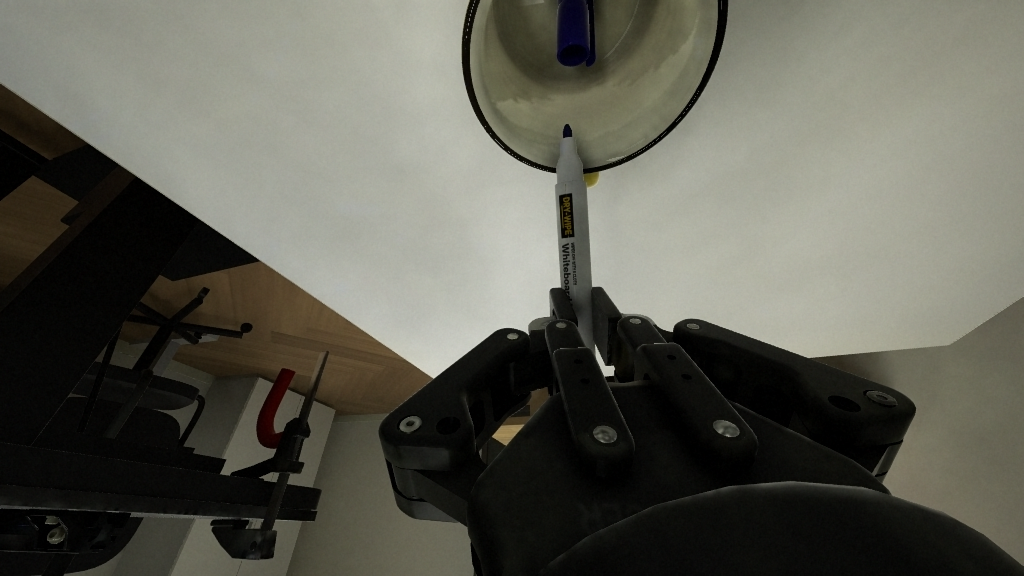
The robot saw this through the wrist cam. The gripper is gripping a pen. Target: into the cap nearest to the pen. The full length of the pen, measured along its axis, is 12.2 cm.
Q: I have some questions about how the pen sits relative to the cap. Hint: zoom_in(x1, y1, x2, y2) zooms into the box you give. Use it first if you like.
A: zoom_in(480, 0, 680, 200)
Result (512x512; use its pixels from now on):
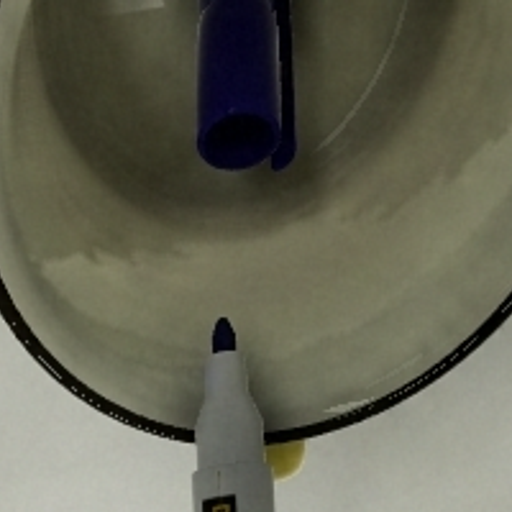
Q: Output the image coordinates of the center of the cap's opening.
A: (238, 141)
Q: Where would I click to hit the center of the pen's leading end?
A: (222, 317)
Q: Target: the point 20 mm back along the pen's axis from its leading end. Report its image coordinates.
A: (228, 426)
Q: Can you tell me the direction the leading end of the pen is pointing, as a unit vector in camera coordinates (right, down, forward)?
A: [-0.07, -1.00, -0.04]
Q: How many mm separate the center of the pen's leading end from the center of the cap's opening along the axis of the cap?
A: 34.6 mm
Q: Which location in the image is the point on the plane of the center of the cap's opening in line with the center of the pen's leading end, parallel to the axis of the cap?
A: (220, 142)
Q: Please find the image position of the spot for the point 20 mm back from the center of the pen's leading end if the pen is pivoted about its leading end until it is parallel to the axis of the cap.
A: (223, 421)
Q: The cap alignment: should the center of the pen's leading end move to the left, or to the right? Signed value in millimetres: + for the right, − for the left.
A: +3.3
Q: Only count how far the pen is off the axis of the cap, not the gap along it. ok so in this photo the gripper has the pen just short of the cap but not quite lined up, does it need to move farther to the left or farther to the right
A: farther to the right
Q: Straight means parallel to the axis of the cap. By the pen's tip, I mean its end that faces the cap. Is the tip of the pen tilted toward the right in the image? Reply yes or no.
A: no
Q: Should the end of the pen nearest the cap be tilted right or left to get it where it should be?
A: right
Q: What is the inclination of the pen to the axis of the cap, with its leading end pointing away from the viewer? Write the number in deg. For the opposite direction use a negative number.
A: -8
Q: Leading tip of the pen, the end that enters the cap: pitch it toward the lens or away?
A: Away
